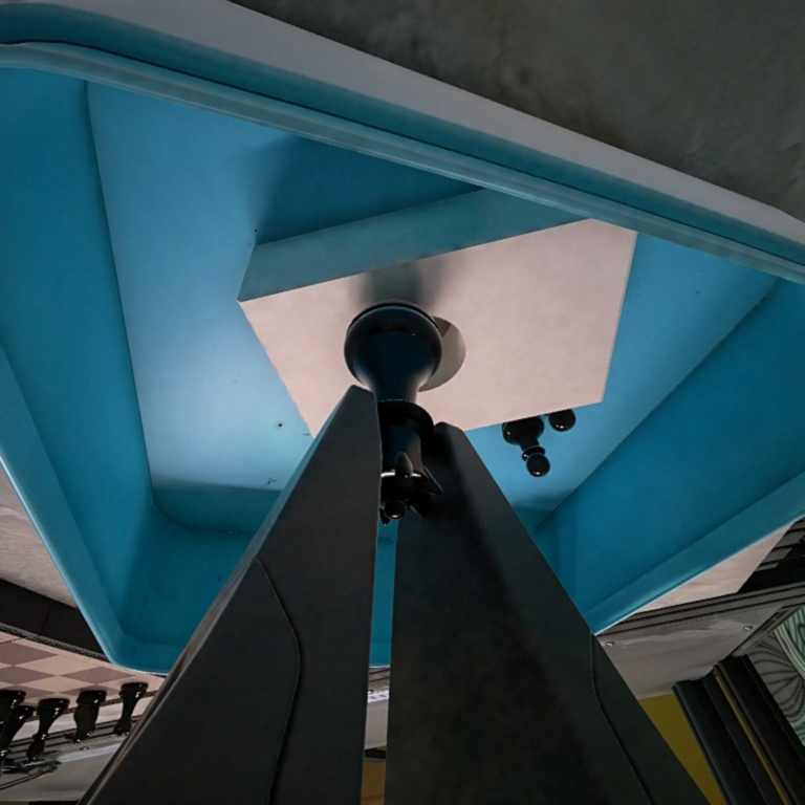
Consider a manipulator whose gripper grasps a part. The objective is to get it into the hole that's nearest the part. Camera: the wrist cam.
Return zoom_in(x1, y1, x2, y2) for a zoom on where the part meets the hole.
zoom_in(140, 130, 640, 630)
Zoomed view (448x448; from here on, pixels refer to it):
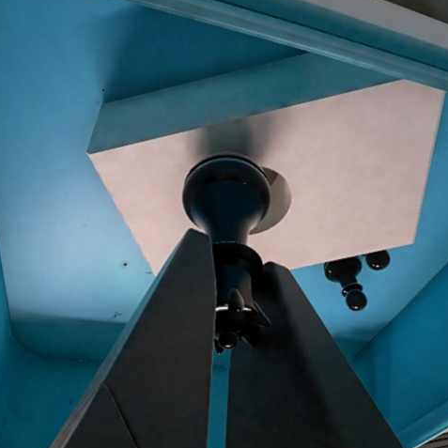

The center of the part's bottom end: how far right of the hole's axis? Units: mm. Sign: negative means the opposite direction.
-4.6

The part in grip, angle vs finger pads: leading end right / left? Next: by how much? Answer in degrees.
0°

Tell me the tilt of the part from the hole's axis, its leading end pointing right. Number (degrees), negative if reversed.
5

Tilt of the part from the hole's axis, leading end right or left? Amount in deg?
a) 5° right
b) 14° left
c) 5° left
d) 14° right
a

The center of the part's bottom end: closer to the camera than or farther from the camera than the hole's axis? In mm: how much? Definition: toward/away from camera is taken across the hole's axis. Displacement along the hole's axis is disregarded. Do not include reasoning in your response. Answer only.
closer, 12.6 mm

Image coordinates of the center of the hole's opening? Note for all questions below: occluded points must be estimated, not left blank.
[248, 203]

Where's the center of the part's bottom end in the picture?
[226, 186]

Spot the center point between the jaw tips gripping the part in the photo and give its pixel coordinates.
[220, 263]

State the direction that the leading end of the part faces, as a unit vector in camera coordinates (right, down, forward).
[-0.02, -0.70, 0.71]

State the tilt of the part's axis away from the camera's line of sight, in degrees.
36°

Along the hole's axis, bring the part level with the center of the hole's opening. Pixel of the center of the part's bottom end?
[223, 167]

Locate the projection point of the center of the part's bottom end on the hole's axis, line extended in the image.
[252, 222]
